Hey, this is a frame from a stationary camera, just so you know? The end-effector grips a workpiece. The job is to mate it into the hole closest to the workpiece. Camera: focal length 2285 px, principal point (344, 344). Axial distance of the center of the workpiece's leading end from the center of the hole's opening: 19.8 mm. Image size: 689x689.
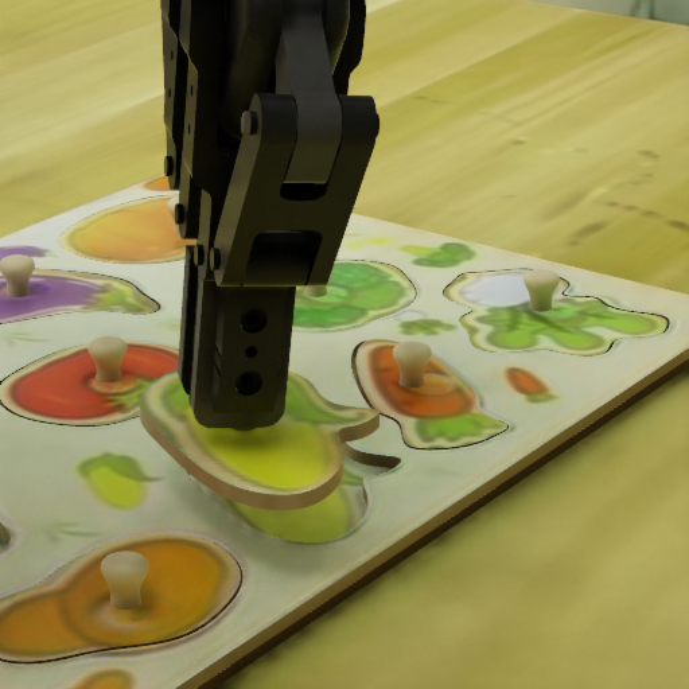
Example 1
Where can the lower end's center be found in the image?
(253, 435)
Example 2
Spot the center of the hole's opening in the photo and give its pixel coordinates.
(279, 466)
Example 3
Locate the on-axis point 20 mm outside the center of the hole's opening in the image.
(279, 395)
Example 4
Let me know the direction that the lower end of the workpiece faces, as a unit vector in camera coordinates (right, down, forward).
[0.01, 0.92, 0.38]
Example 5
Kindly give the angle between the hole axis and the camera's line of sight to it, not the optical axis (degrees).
64°
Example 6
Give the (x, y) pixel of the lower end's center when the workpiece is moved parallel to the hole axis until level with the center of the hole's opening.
(253, 507)
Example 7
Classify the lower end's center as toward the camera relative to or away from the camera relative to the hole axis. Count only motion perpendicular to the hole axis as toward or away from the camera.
Toward
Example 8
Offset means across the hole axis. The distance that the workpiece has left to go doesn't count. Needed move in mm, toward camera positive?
-23.1 mm
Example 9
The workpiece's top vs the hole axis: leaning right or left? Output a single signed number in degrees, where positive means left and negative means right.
1
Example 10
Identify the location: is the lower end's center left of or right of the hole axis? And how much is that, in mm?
Left, 6.6 mm
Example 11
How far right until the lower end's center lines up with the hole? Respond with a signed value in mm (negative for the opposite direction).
6.6
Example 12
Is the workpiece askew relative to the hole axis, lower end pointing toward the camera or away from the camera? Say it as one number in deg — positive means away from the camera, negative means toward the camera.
0
